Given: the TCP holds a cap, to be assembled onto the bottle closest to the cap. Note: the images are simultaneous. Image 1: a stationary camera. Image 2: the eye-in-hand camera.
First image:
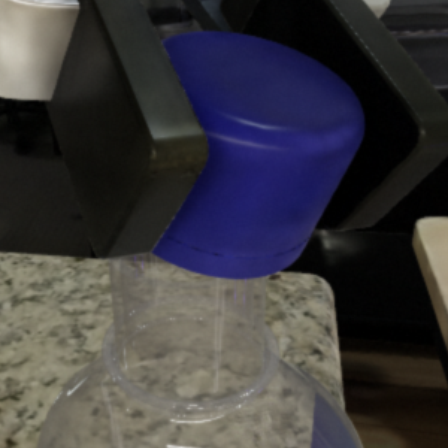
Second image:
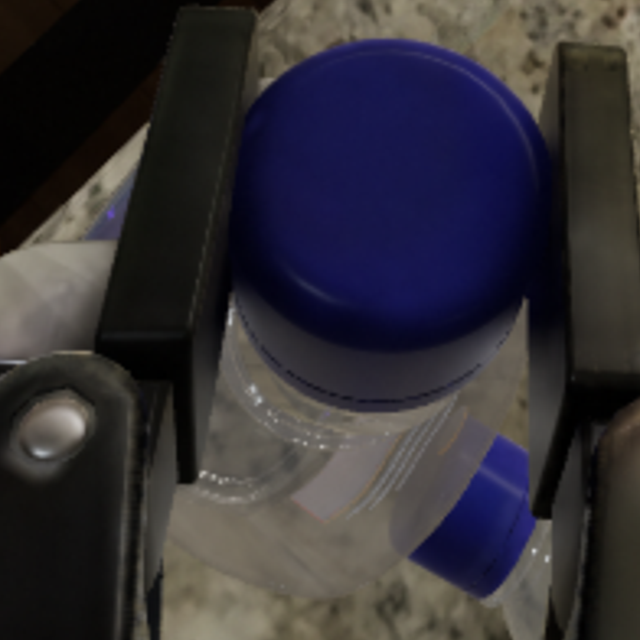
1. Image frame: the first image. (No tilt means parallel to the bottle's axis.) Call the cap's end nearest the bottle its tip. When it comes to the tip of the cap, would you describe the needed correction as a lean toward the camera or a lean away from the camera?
Toward
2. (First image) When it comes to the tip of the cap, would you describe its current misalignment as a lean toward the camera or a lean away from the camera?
Away
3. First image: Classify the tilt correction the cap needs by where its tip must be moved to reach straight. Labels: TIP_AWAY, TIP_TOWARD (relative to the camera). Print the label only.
TIP_TOWARD
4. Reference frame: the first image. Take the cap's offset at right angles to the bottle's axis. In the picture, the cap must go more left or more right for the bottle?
More left
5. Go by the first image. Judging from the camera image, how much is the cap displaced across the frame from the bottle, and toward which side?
3 mm toward the right
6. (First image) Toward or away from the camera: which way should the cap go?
Away from the camera
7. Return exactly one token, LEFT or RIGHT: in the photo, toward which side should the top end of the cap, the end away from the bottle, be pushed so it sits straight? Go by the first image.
LEFT
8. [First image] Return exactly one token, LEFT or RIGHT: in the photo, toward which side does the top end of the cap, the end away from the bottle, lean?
RIGHT
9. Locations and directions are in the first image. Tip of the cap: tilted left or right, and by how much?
Left by 16°
